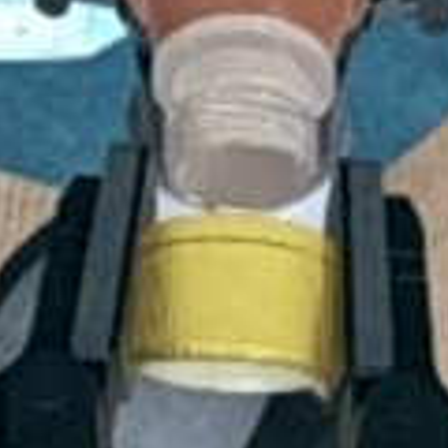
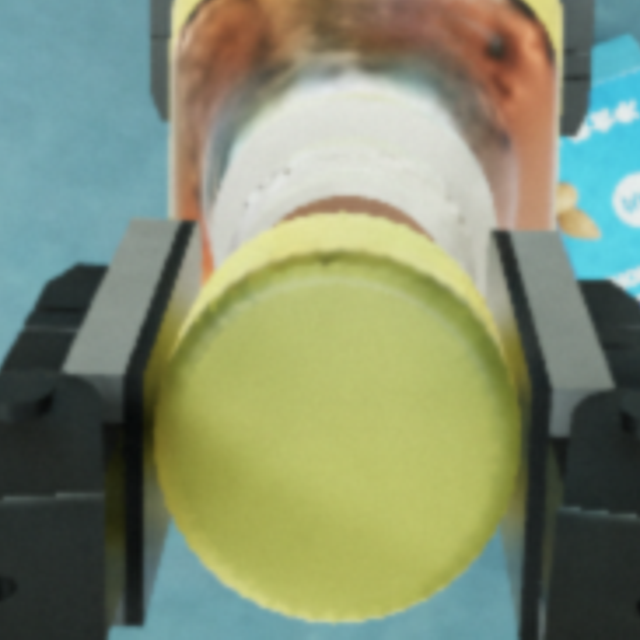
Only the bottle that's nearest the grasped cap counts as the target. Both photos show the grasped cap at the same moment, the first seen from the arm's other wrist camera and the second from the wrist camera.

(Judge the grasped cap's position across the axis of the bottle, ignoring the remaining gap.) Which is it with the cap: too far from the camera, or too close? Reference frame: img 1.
Too close to the camera, 2.5 mm.

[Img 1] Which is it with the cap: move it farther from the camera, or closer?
Move it farther from the camera, 2.5 mm.

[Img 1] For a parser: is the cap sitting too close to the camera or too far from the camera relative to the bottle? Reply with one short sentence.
It is too close to the camera.

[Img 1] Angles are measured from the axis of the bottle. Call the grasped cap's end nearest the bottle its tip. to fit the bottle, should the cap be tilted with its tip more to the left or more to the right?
left

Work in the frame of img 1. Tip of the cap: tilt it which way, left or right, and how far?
2° to the left

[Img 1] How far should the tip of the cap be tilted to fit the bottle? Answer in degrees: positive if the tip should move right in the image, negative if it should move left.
-2°

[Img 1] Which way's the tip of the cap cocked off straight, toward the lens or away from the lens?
Toward
